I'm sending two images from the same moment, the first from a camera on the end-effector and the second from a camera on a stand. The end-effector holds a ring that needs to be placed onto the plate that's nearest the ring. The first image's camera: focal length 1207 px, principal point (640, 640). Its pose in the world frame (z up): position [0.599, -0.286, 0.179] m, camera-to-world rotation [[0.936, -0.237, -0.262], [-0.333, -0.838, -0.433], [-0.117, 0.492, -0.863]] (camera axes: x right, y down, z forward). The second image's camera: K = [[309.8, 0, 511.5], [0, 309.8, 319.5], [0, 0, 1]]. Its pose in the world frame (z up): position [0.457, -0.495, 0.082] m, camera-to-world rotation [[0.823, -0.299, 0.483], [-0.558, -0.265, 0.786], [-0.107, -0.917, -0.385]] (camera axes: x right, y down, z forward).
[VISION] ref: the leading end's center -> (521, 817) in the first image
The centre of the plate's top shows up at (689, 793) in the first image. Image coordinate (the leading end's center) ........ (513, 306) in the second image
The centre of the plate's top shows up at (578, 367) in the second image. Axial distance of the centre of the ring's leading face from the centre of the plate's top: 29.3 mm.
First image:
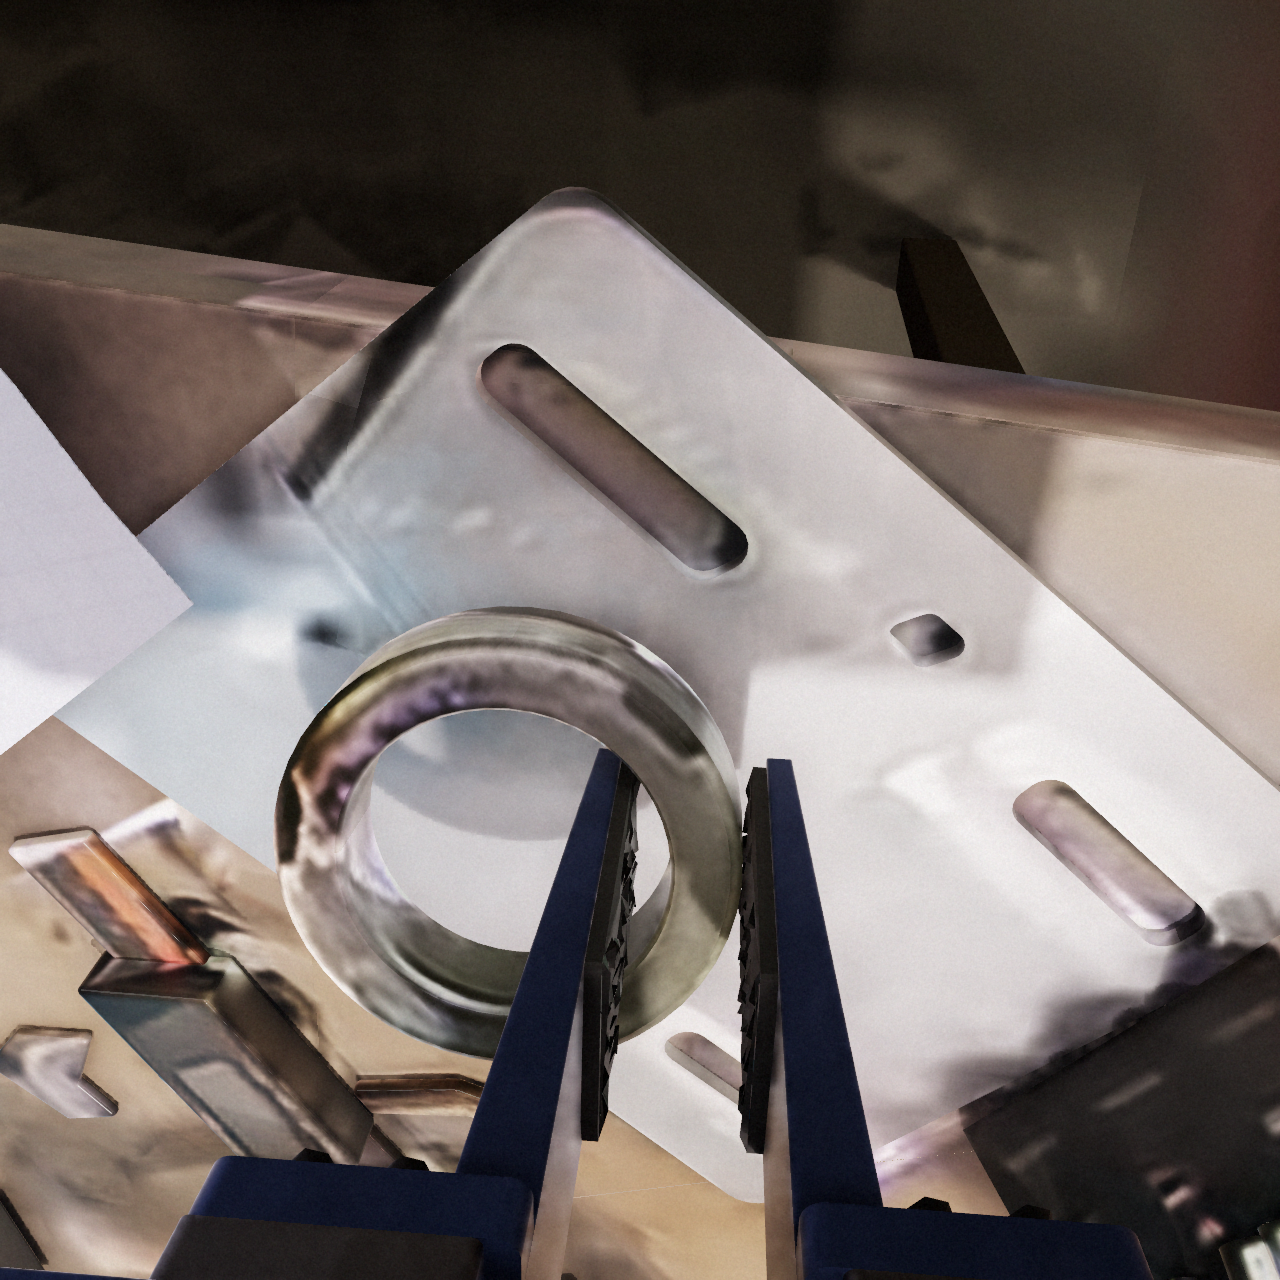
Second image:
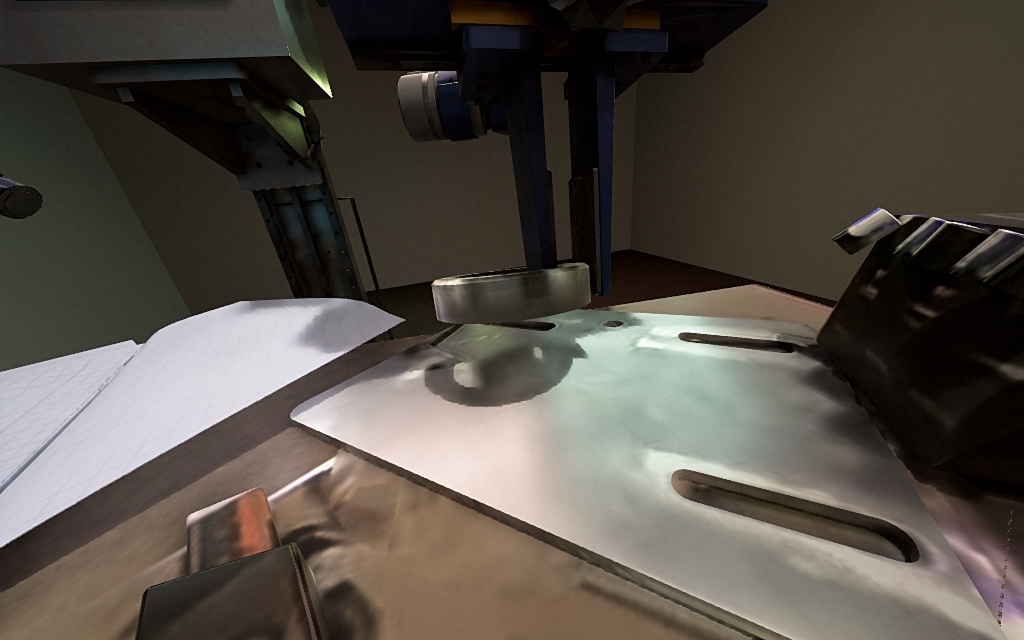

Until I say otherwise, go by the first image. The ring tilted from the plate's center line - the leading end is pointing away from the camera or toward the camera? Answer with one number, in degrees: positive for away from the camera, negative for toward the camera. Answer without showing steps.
11.7
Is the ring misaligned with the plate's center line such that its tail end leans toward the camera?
Yes
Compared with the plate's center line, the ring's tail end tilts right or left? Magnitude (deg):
Right, 0.2°
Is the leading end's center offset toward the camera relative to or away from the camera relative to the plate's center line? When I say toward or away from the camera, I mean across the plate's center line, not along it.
Toward
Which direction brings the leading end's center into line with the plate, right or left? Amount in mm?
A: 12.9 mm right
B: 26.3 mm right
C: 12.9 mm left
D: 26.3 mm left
B
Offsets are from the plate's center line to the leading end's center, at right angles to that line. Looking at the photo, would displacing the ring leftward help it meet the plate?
No
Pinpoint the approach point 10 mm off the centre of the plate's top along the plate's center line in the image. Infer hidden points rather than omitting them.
(684, 828)
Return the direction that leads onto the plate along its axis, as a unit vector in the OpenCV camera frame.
[0.12, -0.49, 0.86]
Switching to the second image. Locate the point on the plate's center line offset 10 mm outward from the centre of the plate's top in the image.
(578, 347)
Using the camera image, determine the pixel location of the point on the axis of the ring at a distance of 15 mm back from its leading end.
(509, 273)
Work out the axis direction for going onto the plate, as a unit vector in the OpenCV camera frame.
[0.11, 0.92, 0.39]
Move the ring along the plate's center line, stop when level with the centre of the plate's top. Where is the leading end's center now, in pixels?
(519, 362)
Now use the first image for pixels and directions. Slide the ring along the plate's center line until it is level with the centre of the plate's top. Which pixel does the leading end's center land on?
(555, 714)
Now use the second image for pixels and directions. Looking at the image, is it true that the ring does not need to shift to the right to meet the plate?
No
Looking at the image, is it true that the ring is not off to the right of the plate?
Yes
